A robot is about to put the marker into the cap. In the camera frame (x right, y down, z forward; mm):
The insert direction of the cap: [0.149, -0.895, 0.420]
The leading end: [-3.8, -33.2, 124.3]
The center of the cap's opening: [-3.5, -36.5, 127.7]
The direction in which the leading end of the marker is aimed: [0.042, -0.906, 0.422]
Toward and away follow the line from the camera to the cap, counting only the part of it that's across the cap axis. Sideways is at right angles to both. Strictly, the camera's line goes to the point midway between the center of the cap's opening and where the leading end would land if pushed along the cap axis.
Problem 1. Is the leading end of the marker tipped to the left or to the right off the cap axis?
left

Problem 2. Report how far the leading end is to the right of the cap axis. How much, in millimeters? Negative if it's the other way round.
0.0

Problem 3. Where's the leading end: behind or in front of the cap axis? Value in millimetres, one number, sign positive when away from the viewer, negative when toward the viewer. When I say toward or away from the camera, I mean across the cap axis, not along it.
-1.7
